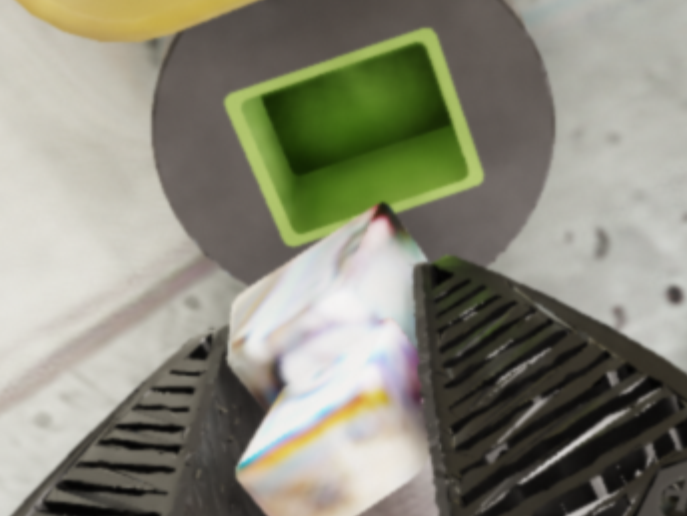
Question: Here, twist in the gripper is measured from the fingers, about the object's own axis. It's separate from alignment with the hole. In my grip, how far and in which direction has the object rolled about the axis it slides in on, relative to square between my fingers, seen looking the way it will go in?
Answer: 13.6° counterclockwise

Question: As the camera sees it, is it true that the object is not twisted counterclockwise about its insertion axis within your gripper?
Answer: No

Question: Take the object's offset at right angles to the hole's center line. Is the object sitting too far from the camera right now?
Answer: Yes

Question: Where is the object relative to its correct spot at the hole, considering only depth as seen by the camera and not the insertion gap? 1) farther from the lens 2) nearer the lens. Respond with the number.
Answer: 1

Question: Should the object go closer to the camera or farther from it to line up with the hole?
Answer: Closer

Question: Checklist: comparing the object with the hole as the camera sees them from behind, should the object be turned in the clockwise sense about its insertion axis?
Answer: Yes

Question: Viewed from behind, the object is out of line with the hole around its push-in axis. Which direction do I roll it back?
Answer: Clockwise

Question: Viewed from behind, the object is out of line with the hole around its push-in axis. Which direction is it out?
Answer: Counterclockwise

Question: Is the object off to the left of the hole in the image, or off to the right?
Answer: It's off to the left.

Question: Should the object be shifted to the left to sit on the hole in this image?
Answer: No

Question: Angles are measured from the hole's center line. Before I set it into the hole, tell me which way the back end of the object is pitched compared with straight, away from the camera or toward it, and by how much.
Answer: Toward the camera by 7.2°
